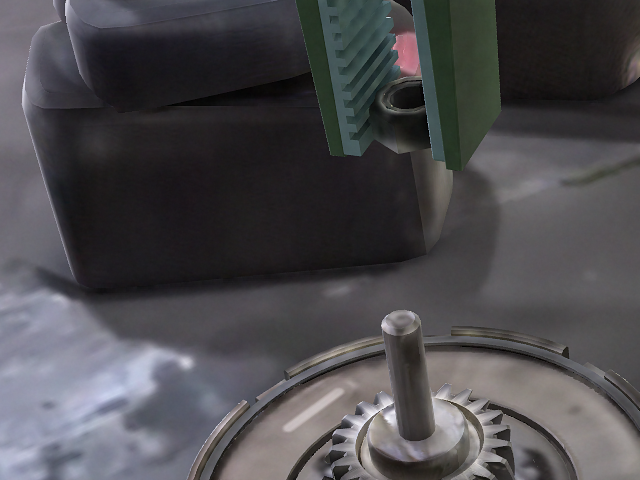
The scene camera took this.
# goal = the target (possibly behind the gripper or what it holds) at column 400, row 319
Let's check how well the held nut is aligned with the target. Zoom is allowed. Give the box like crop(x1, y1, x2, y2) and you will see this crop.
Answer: crop(270, 30, 640, 400)
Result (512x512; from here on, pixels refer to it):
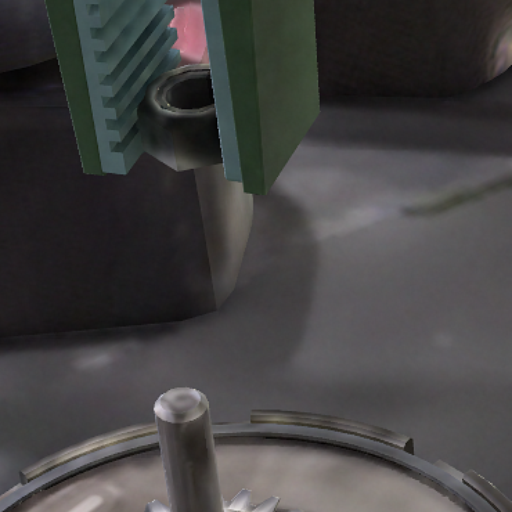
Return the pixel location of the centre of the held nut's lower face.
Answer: (201, 136)
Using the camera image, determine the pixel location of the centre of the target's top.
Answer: (180, 400)
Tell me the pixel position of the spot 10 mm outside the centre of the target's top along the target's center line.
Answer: (173, 353)
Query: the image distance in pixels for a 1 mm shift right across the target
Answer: 6.0
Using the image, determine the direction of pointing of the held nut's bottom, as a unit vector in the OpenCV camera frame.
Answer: [0.15, 0.80, 0.58]
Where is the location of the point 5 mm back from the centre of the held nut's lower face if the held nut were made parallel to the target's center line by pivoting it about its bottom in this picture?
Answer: (197, 109)
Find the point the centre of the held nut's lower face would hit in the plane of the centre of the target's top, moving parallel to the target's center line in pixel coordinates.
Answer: (237, 401)
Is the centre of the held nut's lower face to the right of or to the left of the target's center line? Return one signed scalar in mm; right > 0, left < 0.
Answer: 9
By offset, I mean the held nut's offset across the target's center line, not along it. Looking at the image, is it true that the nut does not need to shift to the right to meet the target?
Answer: Yes
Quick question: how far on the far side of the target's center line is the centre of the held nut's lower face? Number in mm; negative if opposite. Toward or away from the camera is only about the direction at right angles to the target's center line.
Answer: -2
